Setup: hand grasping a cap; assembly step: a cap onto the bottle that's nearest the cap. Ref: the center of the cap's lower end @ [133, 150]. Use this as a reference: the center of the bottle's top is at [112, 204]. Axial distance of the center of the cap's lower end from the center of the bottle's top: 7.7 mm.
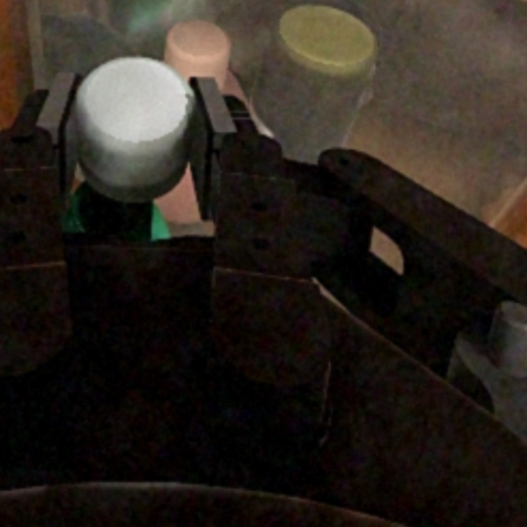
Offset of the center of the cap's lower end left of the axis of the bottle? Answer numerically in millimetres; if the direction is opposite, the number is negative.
-5.0
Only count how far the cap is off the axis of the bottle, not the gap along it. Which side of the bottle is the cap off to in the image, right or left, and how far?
Right, 5.0 mm
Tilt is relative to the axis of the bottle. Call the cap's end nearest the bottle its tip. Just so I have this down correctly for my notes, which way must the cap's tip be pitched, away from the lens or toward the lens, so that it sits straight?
Toward
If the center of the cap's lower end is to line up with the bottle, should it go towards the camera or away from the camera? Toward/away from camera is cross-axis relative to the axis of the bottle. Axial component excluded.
Towards
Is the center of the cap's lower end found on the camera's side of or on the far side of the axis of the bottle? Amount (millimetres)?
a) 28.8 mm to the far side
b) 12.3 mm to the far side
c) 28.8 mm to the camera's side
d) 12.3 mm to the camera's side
b
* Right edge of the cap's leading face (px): [189, 153]
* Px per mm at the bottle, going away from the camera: 3.3
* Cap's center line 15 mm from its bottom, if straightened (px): [135, 114]
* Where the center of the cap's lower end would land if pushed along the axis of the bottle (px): [132, 167]
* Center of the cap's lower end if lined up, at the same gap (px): [112, 187]
